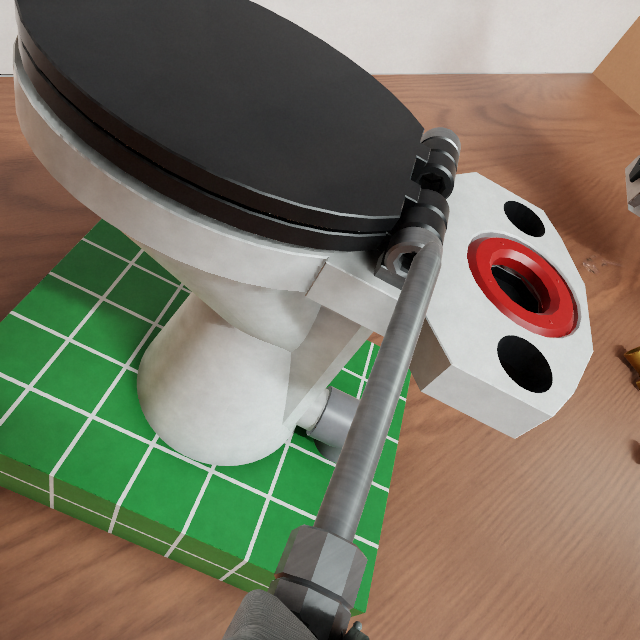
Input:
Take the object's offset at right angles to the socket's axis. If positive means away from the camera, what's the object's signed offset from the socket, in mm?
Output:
-9 mm
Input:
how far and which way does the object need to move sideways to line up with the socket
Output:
4 mm left
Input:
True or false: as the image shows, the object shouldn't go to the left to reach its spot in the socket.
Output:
False
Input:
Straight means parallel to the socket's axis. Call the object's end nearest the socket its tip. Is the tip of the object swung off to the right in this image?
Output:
Yes.
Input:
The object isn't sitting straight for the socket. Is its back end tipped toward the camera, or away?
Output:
Away
